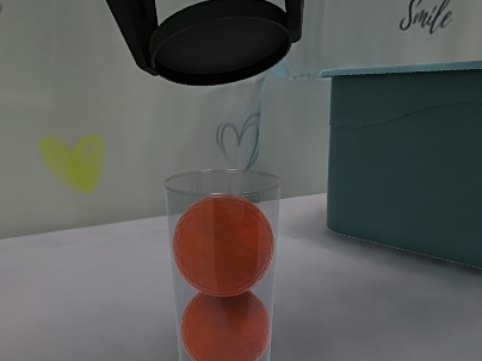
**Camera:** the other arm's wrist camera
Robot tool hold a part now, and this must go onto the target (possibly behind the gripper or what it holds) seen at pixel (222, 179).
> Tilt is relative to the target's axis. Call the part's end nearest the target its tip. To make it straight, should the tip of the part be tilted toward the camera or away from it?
The tip should be tilted 19.2° away from the camera.
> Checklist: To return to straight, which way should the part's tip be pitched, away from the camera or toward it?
The tip should be pitched 19.2° away from the camera.
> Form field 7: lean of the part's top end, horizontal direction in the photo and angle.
Left, 6.3°
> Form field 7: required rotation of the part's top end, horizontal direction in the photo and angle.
Right, 6.3°
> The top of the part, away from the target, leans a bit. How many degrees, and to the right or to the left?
6.3° to the left
